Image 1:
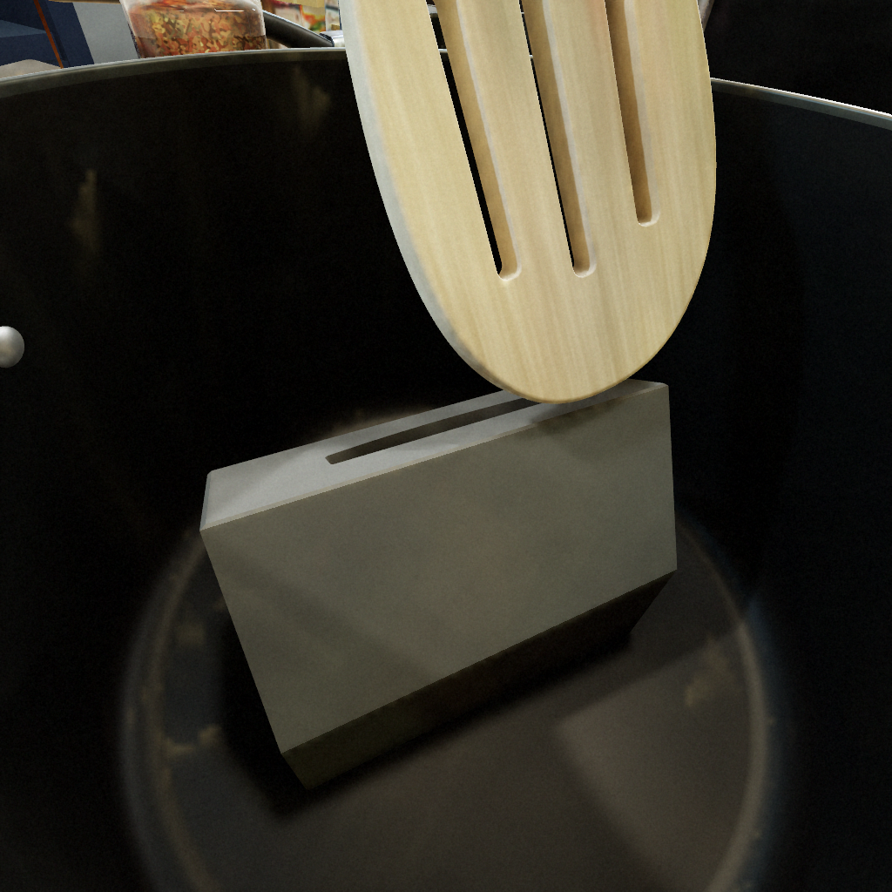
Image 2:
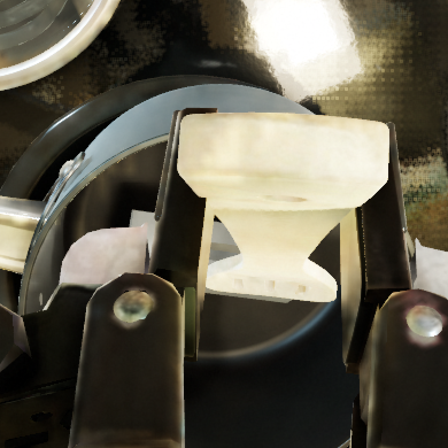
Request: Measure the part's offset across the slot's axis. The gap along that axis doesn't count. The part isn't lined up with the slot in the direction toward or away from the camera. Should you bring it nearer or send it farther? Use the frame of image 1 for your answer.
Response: Farther

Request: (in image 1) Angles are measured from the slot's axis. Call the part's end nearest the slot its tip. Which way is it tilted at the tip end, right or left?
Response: right

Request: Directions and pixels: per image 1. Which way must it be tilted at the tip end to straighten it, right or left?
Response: left

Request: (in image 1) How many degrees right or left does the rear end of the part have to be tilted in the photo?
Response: 5° right.

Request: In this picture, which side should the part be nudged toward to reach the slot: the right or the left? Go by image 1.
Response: It should be nudged toward the left.

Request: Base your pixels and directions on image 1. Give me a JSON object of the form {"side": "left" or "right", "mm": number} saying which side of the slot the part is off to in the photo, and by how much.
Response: {"side": "right", "mm": 26.9}

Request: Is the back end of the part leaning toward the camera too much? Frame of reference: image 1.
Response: Yes

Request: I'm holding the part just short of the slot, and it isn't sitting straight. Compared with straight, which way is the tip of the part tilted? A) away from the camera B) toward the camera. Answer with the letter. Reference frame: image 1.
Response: A
